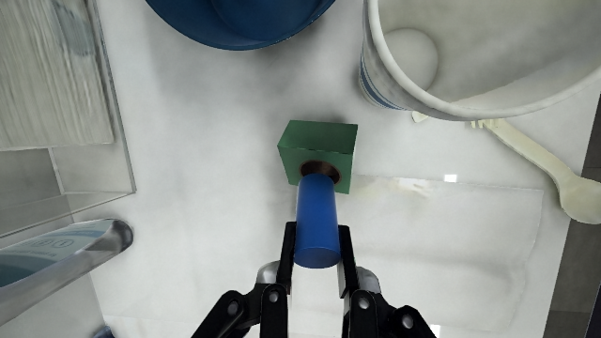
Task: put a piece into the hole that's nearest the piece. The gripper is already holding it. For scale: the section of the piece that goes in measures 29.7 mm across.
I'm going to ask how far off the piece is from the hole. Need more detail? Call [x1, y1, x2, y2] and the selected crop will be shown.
[210, 120, 380, 290]
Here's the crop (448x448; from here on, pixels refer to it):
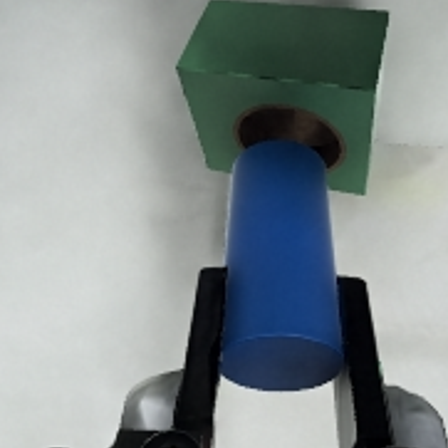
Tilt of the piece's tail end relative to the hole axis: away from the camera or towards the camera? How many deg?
12° towards
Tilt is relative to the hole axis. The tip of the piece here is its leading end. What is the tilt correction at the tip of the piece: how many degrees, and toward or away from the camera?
12° toward the camera
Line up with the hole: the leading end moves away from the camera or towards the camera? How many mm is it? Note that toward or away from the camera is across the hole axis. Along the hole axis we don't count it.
4 mm towards
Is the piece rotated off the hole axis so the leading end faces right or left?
left
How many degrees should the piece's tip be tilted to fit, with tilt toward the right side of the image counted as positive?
12°
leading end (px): (278, 173)
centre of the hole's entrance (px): (288, 142)
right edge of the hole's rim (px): (339, 157)
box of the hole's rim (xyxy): [238, 108, 340, 173]
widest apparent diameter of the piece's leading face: 94 px
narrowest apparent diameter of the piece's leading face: 64 px
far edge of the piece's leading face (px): (271, 203)
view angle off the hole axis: 54°
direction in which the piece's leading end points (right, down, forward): [0.05, -0.66, 0.75]
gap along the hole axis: 10 mm
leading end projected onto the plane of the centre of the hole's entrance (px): (285, 149)
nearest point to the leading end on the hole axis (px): (281, 167)
